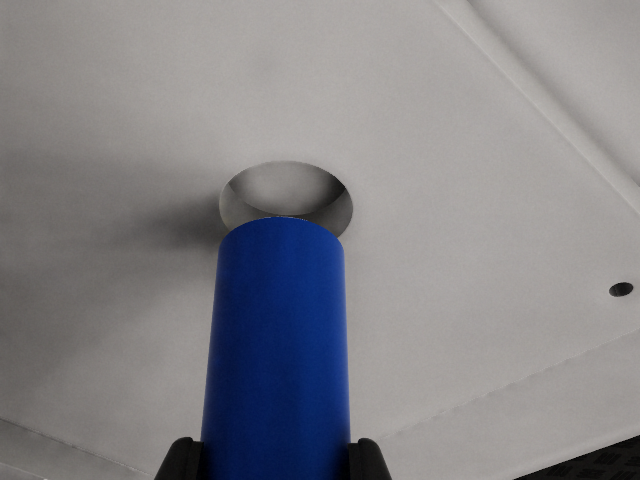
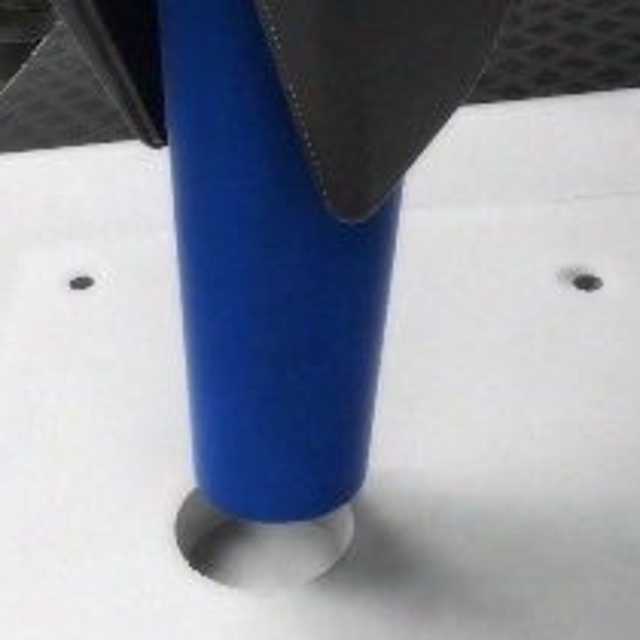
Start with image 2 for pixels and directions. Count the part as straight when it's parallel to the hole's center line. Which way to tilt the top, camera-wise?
Toward the camera.

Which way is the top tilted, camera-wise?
Away from the camera.

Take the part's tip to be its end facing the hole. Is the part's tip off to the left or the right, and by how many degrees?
The left, 2°

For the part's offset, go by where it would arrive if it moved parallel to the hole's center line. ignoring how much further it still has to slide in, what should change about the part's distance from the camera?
make it closer

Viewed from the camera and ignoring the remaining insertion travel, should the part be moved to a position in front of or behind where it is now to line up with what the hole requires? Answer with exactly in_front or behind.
in_front

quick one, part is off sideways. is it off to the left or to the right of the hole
to the right
